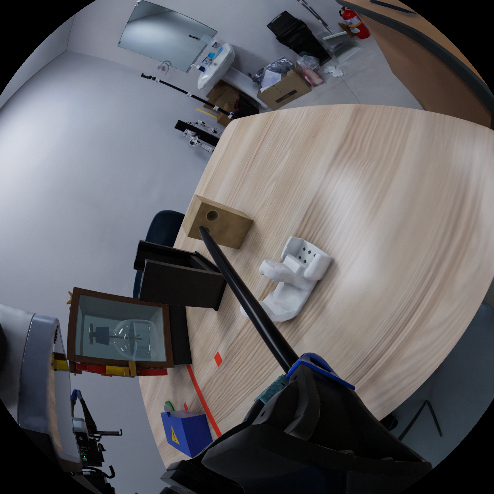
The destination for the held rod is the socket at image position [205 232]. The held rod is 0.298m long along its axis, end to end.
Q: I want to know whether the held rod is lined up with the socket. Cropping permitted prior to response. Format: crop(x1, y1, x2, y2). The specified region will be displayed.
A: crop(150, 160, 250, 260)
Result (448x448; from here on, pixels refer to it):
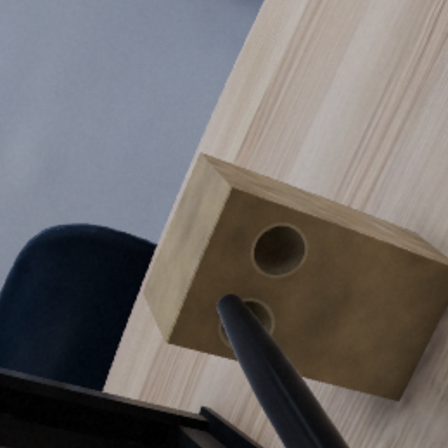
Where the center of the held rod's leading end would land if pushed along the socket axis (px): [214, 281]

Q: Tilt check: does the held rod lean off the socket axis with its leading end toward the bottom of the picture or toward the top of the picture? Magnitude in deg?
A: 0.6 deg down

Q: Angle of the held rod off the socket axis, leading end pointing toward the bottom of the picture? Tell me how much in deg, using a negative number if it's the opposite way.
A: +0.6

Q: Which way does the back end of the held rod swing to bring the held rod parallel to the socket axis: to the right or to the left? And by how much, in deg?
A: 1.0 deg right
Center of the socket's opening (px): [246, 325]

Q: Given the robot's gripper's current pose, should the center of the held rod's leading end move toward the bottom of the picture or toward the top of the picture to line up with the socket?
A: Down

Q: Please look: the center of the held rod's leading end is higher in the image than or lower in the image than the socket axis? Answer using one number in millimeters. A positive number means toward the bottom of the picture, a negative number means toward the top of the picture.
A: -16.6
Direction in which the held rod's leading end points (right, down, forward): [-0.43, -0.48, 0.76]
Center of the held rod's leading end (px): [228, 303]
